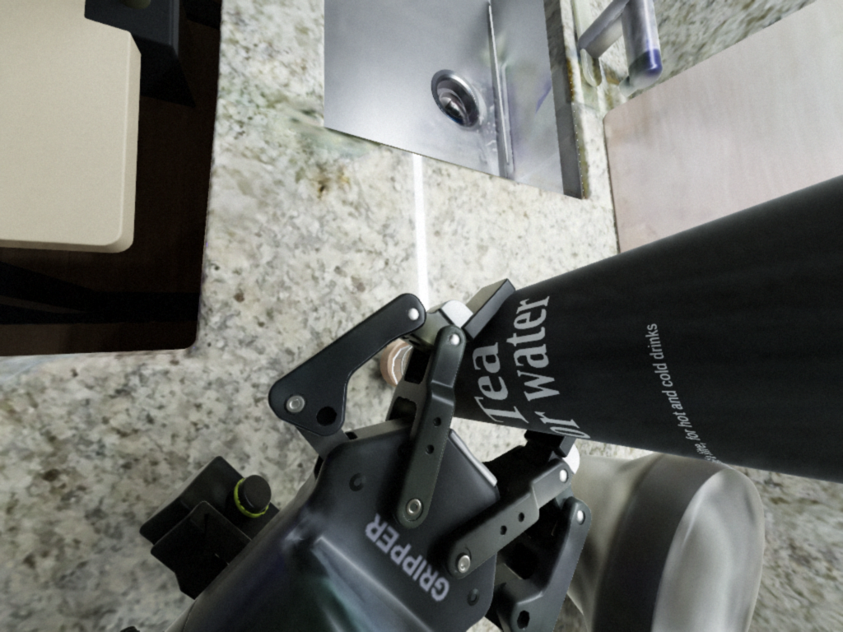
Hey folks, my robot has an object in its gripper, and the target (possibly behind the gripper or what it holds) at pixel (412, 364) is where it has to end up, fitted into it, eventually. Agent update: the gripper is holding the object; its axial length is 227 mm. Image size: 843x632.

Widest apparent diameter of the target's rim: 47 px
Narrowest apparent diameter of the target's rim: 42 px
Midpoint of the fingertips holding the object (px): (545, 333)
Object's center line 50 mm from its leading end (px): (446, 365)
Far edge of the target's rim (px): (432, 366)
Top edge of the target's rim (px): (414, 341)
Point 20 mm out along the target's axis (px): (421, 365)
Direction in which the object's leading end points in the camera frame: [-0.50, 0.20, 0.84]
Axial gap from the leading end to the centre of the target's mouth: 9 mm
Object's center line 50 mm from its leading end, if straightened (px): (441, 371)
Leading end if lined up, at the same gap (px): (416, 365)
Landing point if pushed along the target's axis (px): (409, 367)
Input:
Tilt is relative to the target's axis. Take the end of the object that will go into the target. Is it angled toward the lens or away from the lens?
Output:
Toward the lens
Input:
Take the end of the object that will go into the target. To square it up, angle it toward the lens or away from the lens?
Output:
Away from the lens
